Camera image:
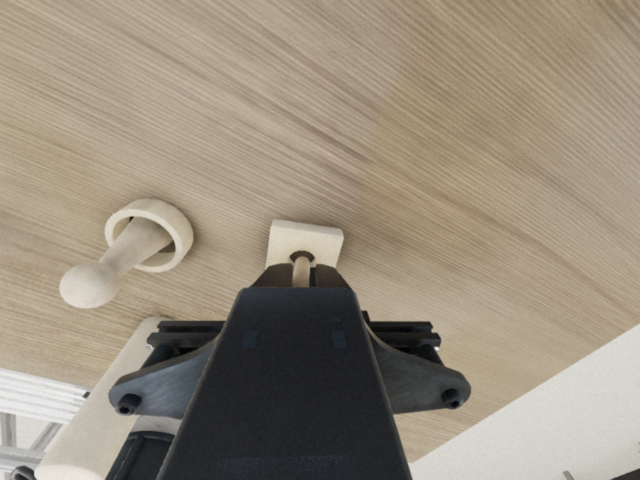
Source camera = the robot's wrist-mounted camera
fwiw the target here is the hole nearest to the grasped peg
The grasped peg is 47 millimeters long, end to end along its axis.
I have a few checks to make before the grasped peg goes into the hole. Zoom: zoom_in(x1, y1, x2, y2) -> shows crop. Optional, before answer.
zoom_in(260, 210, 360, 310)
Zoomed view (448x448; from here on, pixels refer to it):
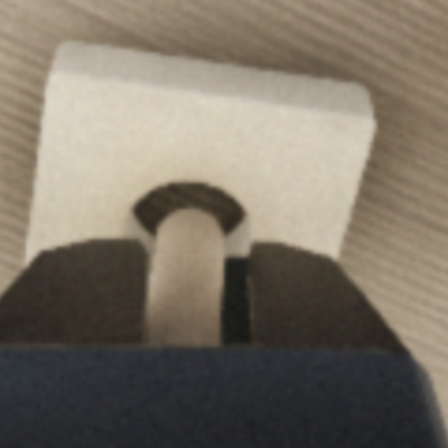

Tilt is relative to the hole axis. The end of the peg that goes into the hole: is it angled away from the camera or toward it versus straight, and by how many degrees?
Away from the camera, 8°

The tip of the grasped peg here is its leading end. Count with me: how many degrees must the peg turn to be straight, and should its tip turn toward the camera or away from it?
8 degrees, toward the camera.

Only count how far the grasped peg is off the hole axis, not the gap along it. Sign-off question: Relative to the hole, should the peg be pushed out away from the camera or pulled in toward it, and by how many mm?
Out away from the camera, 1.6 mm

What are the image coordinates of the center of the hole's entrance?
[187, 237]

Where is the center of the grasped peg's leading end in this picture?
[189, 235]

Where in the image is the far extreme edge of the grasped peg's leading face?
[188, 264]

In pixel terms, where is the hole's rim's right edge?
[251, 240]

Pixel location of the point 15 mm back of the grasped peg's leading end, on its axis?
[187, 291]

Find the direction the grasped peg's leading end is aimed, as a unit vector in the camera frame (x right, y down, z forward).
[-0.05, -0.38, 0.93]

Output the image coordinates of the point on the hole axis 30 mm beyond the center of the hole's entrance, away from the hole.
[179, 386]

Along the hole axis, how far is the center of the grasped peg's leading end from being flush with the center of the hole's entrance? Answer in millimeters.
2.0 mm

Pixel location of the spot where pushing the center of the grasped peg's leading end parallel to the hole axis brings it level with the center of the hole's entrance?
[190, 227]

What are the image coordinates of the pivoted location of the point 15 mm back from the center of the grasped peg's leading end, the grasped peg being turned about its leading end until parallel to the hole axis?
[186, 305]
